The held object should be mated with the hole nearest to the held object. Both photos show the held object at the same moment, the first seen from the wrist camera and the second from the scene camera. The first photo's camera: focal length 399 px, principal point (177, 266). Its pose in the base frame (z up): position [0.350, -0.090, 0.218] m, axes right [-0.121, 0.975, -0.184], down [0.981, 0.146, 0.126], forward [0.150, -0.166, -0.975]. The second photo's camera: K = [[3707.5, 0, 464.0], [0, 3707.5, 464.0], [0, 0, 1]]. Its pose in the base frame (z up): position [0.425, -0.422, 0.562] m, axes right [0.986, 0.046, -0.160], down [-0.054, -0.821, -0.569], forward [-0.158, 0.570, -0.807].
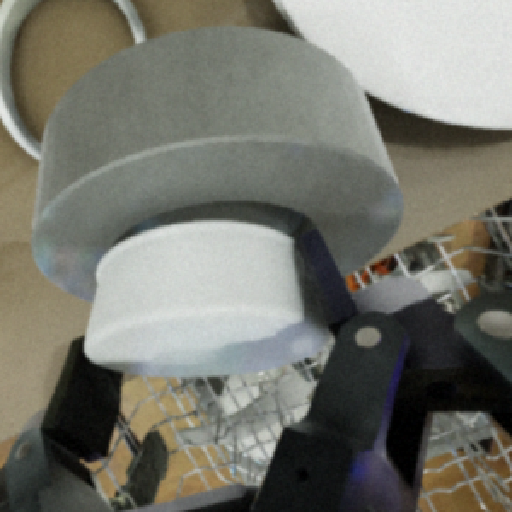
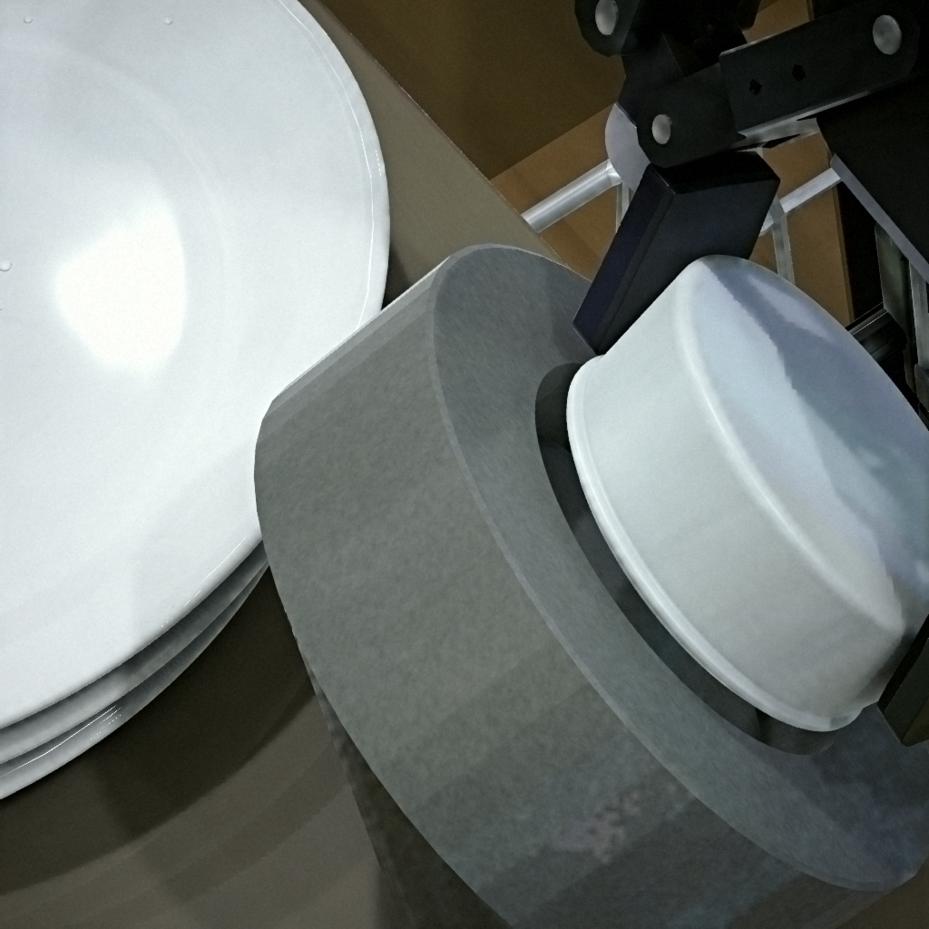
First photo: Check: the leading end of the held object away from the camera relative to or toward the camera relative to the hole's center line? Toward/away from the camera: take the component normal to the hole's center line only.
toward
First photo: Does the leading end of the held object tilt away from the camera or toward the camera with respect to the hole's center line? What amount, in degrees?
1 degree away
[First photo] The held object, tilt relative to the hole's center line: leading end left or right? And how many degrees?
1 degree right
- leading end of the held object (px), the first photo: (200, 271)
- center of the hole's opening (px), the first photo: (213, 261)
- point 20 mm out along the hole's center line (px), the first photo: (219, 315)
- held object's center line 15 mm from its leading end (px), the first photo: (203, 313)
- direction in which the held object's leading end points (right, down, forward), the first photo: [-0.04, -0.89, 0.45]
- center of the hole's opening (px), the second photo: (692, 555)
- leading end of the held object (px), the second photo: (707, 549)
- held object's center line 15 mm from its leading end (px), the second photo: (780, 496)
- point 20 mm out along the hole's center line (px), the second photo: (790, 484)
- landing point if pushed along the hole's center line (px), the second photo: (683, 567)
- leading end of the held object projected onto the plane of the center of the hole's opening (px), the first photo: (199, 257)
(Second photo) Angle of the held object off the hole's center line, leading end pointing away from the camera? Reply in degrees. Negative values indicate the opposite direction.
2
